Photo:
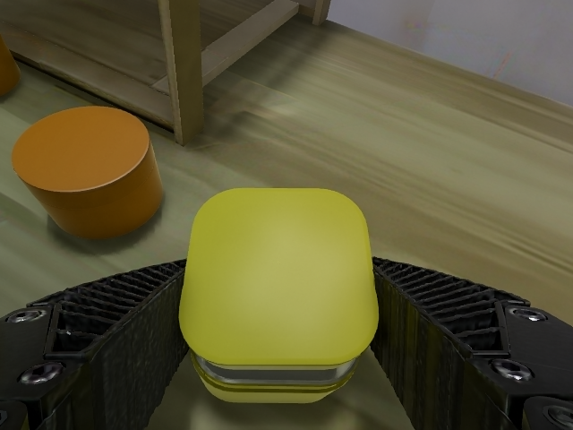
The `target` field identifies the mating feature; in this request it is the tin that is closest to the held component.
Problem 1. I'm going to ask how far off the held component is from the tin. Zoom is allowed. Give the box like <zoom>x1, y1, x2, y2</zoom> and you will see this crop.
<zoom>80, 80, 410, 410</zoom>
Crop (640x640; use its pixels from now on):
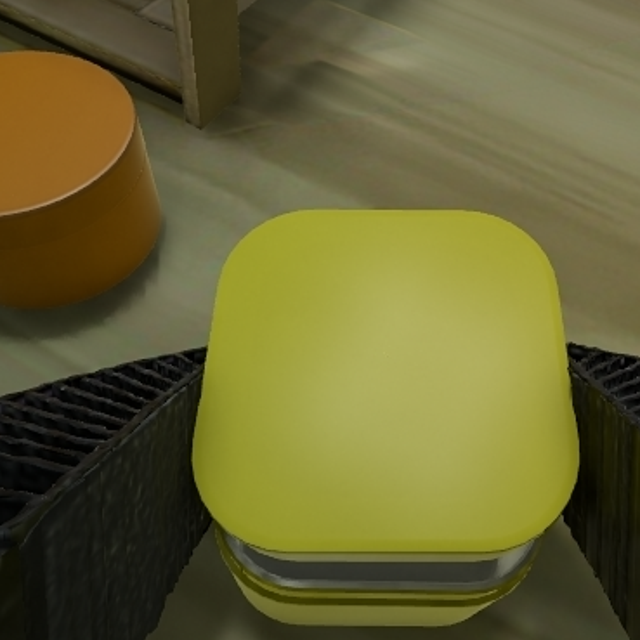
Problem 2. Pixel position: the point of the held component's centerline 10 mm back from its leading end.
(387, 358)
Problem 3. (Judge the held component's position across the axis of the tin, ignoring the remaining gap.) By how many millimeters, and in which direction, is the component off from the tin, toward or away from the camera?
4.0 mm away from the camera
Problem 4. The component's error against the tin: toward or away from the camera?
Away
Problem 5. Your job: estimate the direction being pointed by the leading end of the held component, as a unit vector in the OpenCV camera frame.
[-0.01, 0.50, 0.86]
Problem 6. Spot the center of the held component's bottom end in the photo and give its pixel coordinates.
(387, 381)
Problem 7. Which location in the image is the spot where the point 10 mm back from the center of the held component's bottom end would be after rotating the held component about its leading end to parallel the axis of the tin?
(394, 352)
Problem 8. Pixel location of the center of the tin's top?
(386, 422)
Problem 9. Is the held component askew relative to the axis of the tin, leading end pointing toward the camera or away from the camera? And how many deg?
away, 7 degrees
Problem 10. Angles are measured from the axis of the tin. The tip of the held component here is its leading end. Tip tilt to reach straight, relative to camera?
7° toward the camera.
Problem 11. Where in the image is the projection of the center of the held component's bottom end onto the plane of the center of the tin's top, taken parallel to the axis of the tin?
(383, 400)
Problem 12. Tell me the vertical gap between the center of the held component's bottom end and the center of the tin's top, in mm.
7.7 mm
